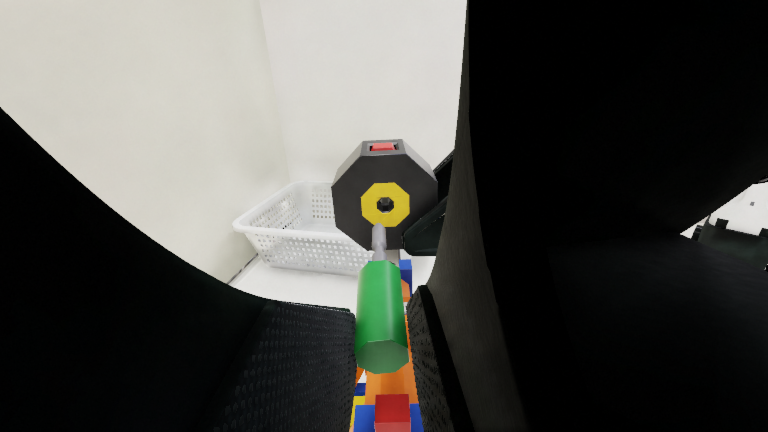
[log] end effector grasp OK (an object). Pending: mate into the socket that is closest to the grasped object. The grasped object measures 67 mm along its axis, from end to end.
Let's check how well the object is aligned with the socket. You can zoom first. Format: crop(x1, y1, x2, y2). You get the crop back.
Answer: crop(340, 160, 440, 260)
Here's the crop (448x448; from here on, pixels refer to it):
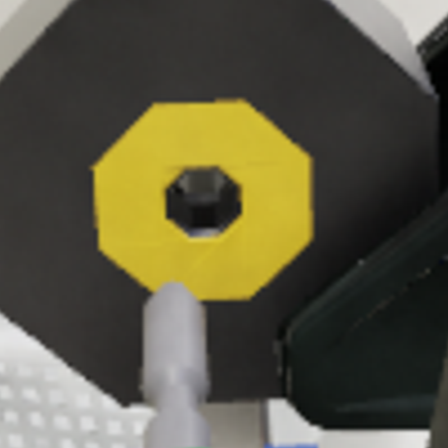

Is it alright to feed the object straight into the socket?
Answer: No. Tilt the object's rear end 7° towards the camera, pivoting on its leading end. Move the object 3.5 mm right and 6.1 mm towards the camera. Then push it straight in.

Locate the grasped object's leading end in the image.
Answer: (173, 292)

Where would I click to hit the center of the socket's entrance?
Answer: (203, 203)

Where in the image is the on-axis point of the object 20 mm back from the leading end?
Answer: (176, 417)

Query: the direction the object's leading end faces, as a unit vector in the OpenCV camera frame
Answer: [-0.03, -0.53, 0.85]

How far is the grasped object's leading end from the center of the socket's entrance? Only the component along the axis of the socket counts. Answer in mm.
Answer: 7.7 mm

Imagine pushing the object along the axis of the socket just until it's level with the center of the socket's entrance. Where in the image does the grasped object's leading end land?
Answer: (172, 258)

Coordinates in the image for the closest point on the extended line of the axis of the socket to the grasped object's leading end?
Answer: (205, 235)
